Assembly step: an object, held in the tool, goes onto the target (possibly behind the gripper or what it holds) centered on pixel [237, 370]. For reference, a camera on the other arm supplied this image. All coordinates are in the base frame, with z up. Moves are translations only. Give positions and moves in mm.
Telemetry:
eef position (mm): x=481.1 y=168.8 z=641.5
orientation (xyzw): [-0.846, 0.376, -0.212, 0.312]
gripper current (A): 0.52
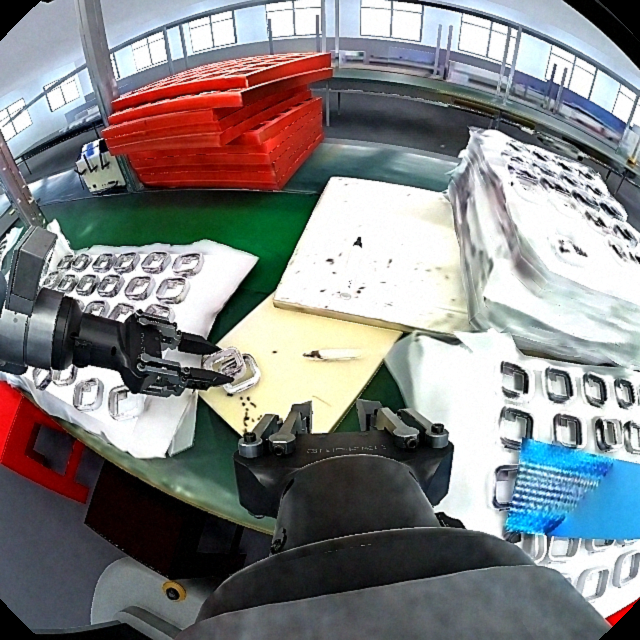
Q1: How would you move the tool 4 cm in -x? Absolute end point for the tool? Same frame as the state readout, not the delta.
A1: x=441.1 y=168.8 z=641.5
